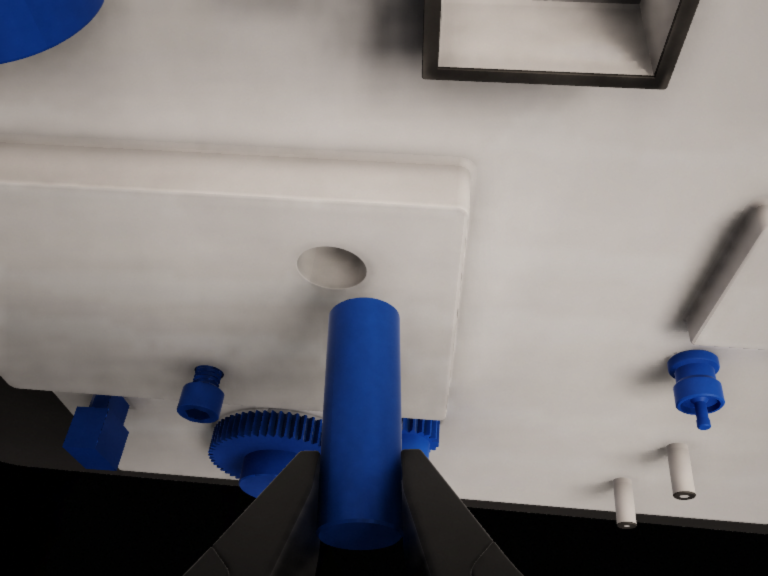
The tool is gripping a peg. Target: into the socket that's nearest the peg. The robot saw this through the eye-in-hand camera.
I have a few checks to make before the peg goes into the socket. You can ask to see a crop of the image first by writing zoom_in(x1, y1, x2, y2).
zoom_in(130, 106, 600, 576)
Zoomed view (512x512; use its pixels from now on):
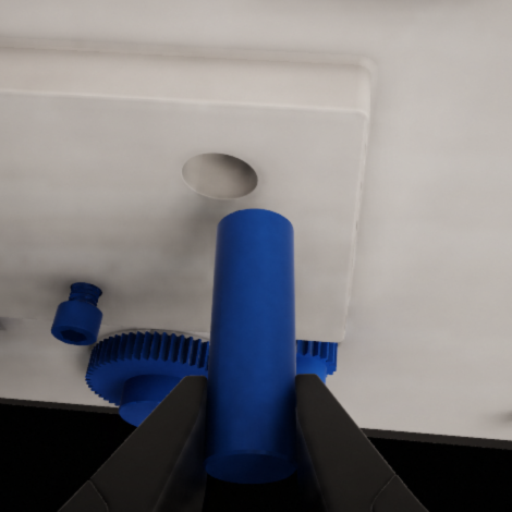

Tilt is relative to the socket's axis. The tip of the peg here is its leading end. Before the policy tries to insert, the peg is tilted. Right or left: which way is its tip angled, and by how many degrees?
Left, 5 degrees

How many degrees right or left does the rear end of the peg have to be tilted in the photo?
5° left.

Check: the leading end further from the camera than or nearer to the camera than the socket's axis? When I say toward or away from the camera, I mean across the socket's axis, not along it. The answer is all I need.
nearer

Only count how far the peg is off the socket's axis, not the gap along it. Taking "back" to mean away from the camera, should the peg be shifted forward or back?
back

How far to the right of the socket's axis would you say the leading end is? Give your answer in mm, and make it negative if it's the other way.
9.3

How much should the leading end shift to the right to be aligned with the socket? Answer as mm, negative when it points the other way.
-9.3

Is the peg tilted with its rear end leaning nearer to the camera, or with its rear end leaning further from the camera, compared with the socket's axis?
nearer

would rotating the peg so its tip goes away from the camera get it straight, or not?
no

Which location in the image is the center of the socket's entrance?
(219, 177)

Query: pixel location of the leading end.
(255, 230)

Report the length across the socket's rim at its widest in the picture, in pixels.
75 px

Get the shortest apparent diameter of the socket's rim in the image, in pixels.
45 px

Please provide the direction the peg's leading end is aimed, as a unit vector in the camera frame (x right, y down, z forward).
[0.00, -0.79, 0.61]

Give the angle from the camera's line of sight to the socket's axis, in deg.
54°

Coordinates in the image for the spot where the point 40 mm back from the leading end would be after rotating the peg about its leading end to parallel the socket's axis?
(231, 417)

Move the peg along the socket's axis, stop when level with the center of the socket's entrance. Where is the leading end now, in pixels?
(262, 173)

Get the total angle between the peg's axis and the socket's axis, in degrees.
6°
